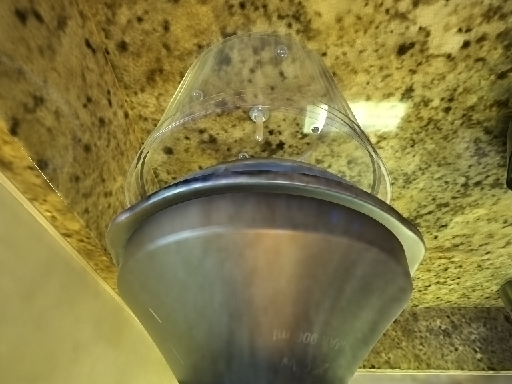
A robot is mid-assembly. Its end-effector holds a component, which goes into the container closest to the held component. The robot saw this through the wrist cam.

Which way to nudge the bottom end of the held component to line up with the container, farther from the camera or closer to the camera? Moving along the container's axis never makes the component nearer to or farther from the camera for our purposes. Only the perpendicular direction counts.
closer

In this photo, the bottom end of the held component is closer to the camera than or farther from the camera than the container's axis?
farther

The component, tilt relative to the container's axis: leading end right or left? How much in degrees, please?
right, 1°
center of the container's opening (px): (257, 218)
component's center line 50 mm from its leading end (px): (262, 325)
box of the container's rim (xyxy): [132, 111, 386, 273]
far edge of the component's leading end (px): (263, 272)
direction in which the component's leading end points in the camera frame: [0.03, -0.75, 0.66]
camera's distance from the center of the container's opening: 15.3 cm
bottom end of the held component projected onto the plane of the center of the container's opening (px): (263, 225)
